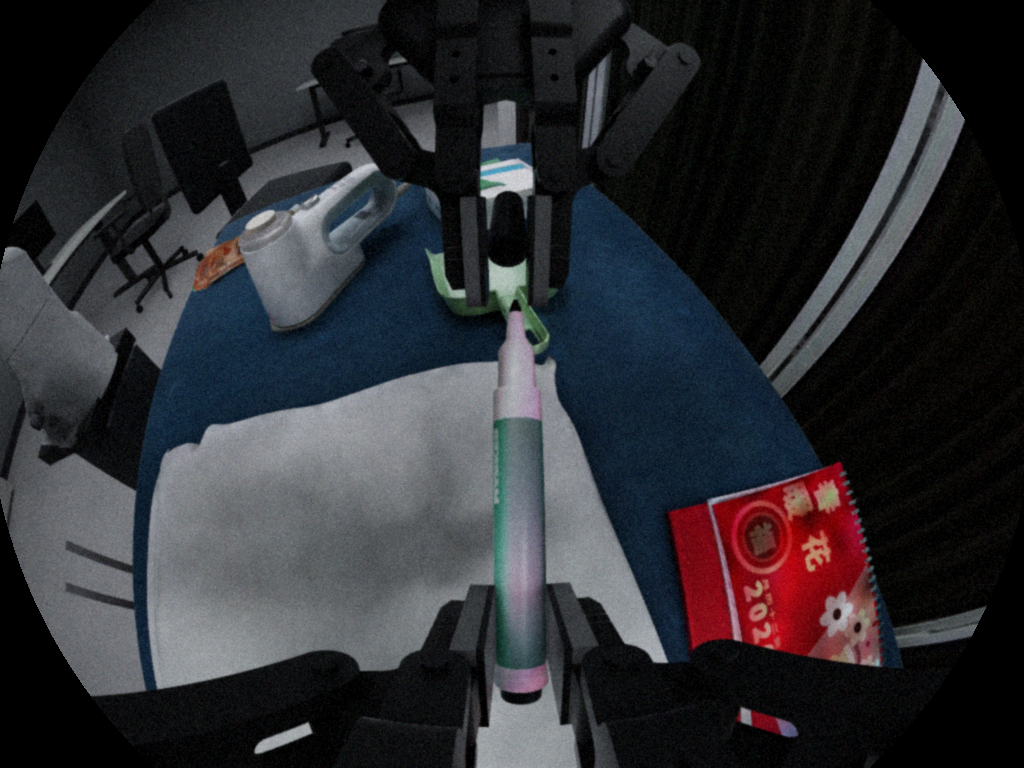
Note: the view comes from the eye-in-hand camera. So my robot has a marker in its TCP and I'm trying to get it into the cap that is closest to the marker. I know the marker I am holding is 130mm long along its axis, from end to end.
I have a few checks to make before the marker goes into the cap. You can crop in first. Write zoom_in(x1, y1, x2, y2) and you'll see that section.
zoom_in(420, 190, 590, 360)
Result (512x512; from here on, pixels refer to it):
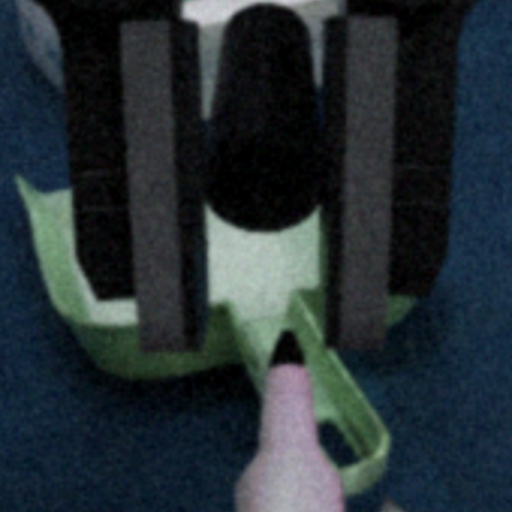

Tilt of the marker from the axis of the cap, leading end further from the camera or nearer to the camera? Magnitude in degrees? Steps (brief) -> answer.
Leading end at (286, 332)
20 mm back along its center line: (289, 487)
If it were straight, that would be at (288, 460)
The difference has a component of 30.9 px further from the camera
At about 6.2 px/mm, that's 30.9 / 6.2 = 5.0 mm
Its rear end leans asin(5.0 / 20) = 14° that way, so its leading end points nearer to the camera
=> nearer, 14 degrees

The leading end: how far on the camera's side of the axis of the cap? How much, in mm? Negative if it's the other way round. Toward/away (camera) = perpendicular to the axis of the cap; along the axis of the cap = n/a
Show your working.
Leading end at (286, 332), cap at (263, 185)
Gap along the axis ≈ 22.4 mm
Pushed straight in, it lands at (285, 221)
Its miss has a component of 35.8 px further from the camera
Scale that way ≈ 6.24 px/mm
Offset = 35.8 / 6.24 = 5.7 mm
=> -5.7

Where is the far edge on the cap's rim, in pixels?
(263, 223)

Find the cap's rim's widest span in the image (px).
97 px

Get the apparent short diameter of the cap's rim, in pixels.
79 px

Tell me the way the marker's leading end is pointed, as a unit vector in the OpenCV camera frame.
[-0.01, -0.93, 0.35]

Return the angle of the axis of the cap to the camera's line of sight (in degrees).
34 degrees

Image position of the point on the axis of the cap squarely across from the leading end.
(261, 295)
